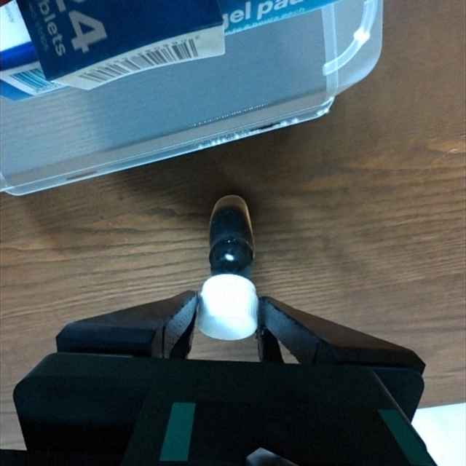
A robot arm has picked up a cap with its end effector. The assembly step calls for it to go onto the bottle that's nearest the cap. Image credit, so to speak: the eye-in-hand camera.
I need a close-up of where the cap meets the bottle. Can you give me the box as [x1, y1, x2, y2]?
[160, 210, 300, 350]
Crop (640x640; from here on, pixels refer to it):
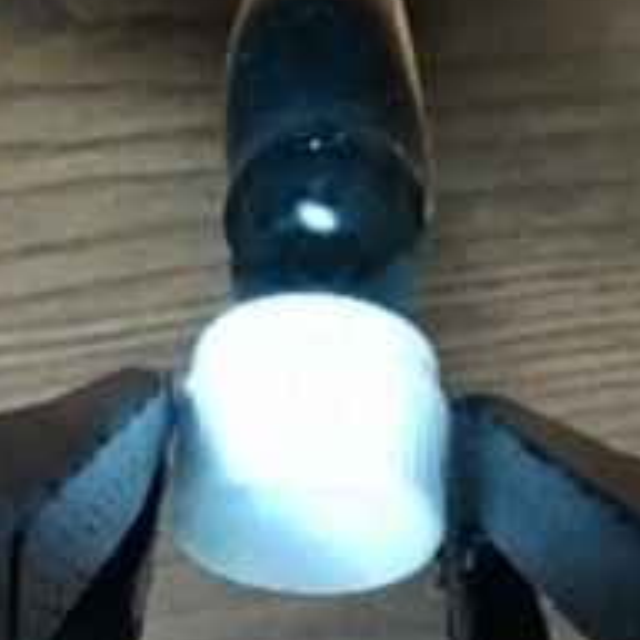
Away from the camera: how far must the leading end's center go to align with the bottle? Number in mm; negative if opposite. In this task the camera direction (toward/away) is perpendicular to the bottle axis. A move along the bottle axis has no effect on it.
-4.9
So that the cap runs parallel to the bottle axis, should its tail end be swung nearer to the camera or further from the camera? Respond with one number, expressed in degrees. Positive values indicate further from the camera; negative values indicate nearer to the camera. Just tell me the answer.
-23
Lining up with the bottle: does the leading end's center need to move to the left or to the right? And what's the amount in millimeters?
0.2 mm right
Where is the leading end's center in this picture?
(316, 366)
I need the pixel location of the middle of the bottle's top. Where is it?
(322, 273)
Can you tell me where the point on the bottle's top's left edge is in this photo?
(229, 268)
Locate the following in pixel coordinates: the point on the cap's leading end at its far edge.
(312, 430)
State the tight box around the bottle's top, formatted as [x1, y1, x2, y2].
[229, 189, 416, 352]
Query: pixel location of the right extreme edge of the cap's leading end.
(437, 374)
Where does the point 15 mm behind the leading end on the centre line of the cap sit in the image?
(308, 483)
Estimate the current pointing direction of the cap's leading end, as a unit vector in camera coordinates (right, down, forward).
[0.04, -0.68, 0.73]
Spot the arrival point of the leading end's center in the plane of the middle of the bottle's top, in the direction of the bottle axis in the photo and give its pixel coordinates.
(319, 306)
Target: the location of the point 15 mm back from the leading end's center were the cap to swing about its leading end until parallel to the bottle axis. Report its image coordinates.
(311, 446)
